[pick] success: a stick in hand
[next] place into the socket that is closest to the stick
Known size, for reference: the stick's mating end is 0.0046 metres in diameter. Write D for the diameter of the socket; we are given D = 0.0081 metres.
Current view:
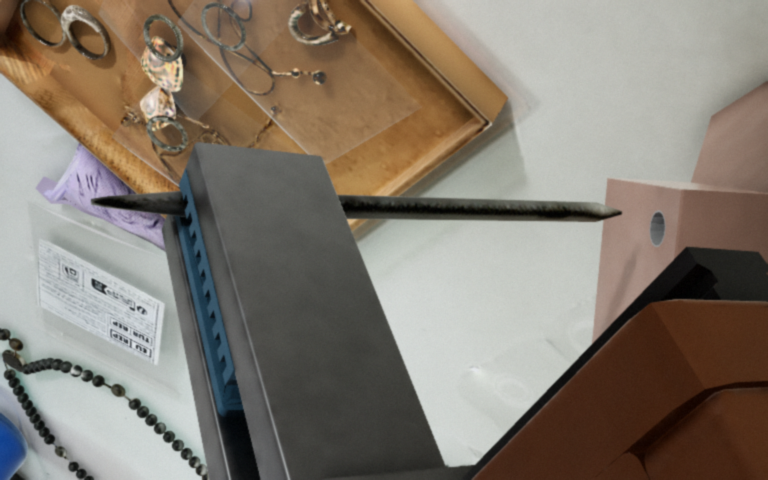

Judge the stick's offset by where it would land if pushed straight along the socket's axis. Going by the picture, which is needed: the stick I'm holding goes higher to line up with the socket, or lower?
lower
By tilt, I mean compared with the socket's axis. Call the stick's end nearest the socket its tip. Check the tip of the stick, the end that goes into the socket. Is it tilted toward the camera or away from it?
Away from it
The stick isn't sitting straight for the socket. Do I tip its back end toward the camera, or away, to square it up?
Away
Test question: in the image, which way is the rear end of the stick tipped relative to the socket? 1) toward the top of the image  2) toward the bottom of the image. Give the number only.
2
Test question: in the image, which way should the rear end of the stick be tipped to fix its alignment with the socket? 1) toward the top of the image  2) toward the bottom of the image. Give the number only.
1
